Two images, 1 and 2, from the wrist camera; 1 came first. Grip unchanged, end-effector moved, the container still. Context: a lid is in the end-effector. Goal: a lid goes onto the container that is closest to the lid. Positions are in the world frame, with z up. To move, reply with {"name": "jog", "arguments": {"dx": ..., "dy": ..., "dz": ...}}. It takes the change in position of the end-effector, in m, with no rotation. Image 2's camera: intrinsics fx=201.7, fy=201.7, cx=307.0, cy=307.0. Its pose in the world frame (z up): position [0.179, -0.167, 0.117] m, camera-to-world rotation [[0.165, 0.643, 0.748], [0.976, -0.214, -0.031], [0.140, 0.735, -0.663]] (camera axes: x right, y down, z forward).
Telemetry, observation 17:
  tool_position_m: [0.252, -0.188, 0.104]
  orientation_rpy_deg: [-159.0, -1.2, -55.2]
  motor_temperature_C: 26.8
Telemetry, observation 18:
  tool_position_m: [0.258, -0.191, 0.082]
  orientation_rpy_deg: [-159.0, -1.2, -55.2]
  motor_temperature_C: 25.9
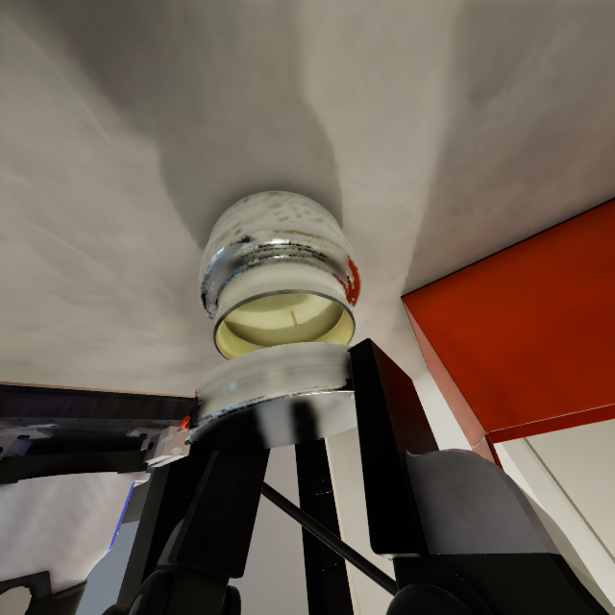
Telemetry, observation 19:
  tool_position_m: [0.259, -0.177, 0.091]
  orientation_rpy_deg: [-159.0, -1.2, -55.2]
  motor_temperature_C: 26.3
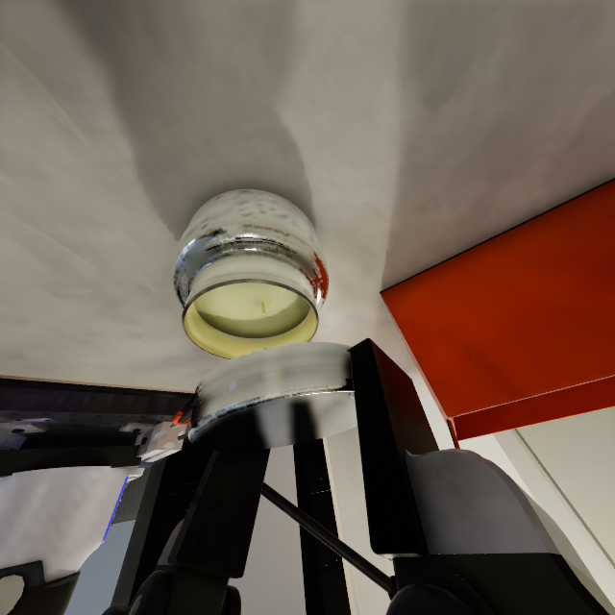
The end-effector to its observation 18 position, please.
{"name": "jog", "arguments": {"dx": -0.001, "dy": -0.014, "dz": -0.009}}
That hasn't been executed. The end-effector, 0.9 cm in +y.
{"name": "jog", "arguments": {"dx": 0.000, "dy": 0.009, "dz": 0.000}}
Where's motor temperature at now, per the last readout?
26.3 C
